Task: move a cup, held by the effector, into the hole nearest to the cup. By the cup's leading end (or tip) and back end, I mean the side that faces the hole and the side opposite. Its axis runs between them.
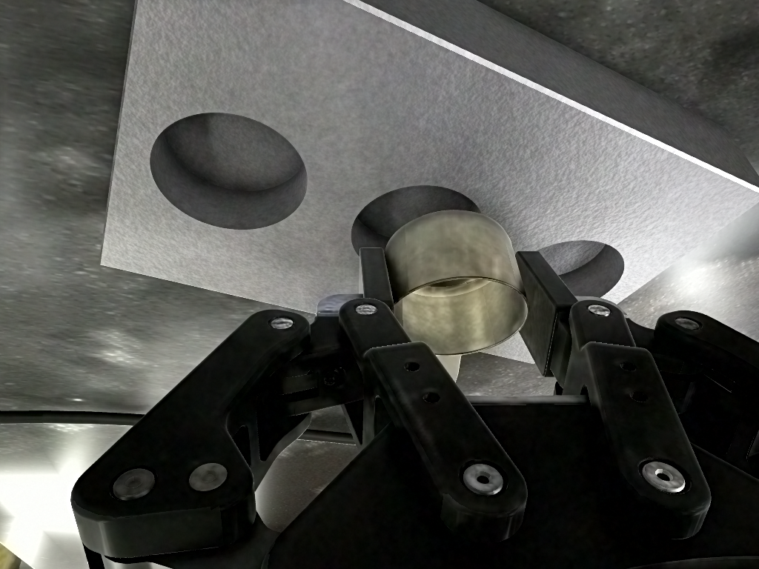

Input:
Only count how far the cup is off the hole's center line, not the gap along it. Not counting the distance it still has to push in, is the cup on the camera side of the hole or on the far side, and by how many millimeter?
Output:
On the far side, 3.8 mm.

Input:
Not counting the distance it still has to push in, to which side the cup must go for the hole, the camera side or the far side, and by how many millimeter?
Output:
To the camera side, 3.8 mm.

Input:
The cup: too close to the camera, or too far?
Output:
Too far

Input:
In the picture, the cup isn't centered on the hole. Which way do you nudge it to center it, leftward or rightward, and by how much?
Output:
Leftward, 8.1 mm
